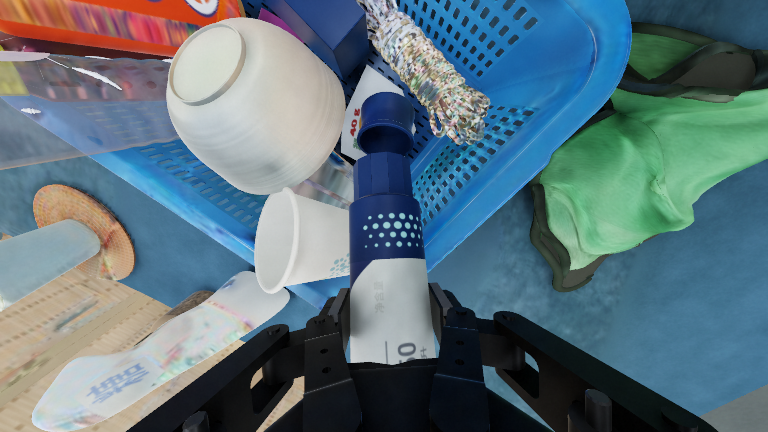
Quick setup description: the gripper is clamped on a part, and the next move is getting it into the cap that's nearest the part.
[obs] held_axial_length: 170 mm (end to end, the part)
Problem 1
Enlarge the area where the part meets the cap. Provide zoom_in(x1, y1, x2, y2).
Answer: zoom_in(160, 50, 530, 420)
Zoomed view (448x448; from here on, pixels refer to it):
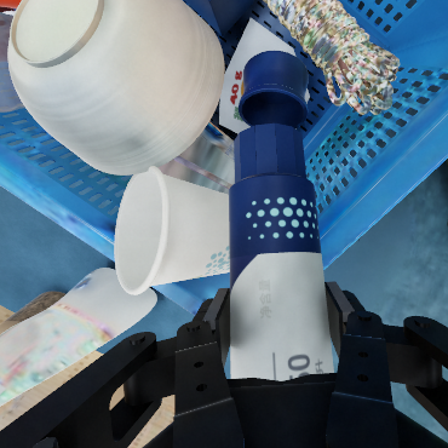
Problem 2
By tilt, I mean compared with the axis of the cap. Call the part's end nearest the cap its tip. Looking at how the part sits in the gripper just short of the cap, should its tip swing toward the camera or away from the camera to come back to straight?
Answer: Its tip should swing 3° away from the camera.
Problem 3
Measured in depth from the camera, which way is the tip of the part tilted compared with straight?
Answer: Toward the camera
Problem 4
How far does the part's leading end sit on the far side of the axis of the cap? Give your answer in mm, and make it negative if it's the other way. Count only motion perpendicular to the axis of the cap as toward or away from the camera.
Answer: -14
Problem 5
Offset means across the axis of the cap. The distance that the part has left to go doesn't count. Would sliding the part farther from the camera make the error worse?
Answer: No
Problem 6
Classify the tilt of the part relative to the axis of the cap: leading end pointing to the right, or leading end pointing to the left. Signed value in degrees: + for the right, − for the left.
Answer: -7
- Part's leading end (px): (268, 142)
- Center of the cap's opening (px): (272, 113)
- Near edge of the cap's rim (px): (274, 91)
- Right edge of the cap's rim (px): (303, 116)
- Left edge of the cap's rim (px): (241, 110)
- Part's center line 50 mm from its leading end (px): (273, 222)
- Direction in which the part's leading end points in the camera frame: [-0.06, -0.96, 0.29]
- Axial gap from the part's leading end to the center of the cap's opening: 31 mm
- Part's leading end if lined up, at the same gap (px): (269, 153)
